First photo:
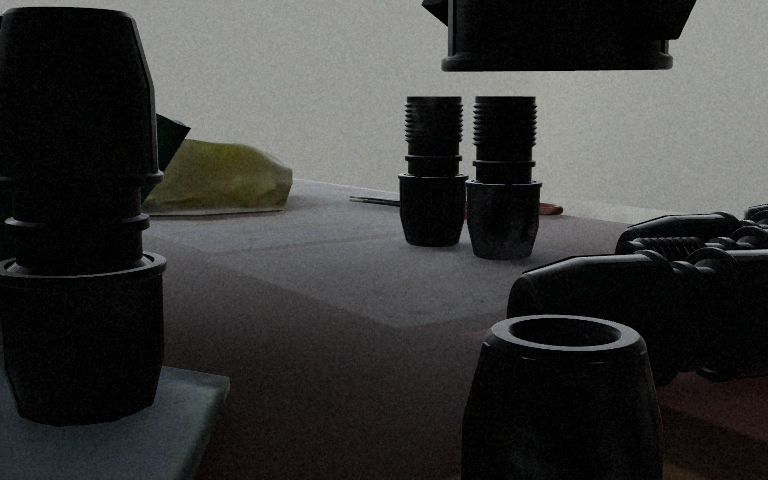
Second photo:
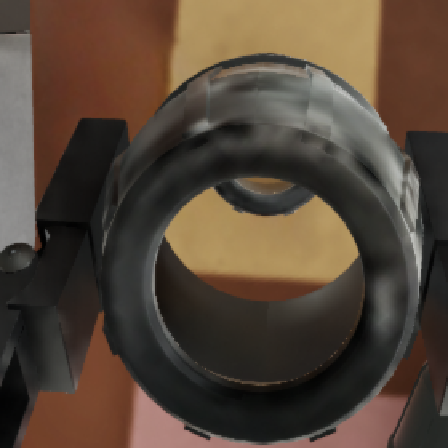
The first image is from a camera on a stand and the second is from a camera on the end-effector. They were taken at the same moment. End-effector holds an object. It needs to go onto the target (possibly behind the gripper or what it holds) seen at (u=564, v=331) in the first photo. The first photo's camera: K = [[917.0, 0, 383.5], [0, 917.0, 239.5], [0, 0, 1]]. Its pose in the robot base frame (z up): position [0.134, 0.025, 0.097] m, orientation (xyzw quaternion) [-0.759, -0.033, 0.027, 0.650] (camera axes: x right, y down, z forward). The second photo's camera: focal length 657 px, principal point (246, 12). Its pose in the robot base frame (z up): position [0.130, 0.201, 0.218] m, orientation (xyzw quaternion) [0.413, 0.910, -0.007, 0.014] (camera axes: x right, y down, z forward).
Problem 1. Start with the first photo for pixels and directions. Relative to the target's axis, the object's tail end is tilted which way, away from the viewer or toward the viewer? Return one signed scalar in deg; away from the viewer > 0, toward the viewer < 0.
-2

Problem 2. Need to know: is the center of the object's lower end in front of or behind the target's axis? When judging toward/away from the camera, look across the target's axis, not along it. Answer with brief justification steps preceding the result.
Leading end at (554, 70), target at (564, 331)
Gap along the axis ≈ 56.4 mm
Pushed straight on, it lands at (546, 335)
Its miss has a component of 5.0 px toward the viewer
Scale that way ≈ 1.14 px/mm
Offset = 5.0 / 1.14 = 4.4 mm
=> in front
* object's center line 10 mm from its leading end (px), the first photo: (555, 20)
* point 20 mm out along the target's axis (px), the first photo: (567, 241)
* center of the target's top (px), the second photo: (267, 152)
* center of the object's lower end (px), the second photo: (265, 186)
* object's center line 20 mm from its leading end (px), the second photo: (263, 218)
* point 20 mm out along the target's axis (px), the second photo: (267, 170)
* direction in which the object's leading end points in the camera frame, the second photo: [0.05, 0.03, 1.00]
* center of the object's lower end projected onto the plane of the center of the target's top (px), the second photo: (266, 130)

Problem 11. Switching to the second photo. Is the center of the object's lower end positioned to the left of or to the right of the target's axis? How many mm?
0.2 mm left
